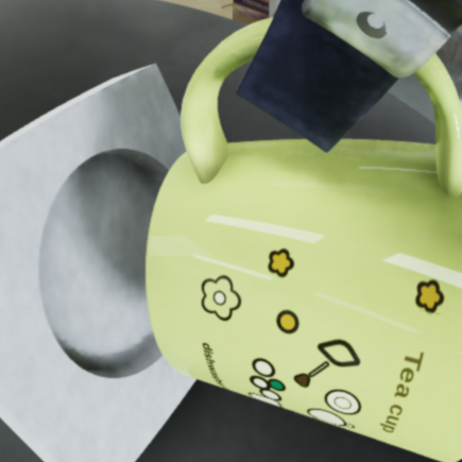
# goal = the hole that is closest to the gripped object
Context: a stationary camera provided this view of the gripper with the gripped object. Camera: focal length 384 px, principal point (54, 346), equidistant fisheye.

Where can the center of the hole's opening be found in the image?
(136, 265)

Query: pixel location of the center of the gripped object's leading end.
(211, 262)

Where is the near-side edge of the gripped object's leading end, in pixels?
(143, 253)

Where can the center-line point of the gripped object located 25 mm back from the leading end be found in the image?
(276, 270)

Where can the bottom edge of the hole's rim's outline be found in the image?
(125, 377)

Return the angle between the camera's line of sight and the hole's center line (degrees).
48

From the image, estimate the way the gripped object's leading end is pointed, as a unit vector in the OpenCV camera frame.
[-0.64, -0.22, 0.74]

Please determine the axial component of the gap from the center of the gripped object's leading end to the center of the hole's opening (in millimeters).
23.7

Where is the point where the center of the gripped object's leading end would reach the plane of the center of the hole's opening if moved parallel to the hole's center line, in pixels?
(161, 257)

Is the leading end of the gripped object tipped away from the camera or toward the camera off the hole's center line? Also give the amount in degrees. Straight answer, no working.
4 degrees toward

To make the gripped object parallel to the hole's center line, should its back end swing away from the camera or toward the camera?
toward

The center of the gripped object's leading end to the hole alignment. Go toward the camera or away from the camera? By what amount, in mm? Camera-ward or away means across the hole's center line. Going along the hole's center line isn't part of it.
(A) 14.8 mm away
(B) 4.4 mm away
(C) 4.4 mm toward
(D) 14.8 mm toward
D

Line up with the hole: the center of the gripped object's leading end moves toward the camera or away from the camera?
toward

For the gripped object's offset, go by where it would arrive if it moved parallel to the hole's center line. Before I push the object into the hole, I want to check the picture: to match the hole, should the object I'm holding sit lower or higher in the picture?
lower
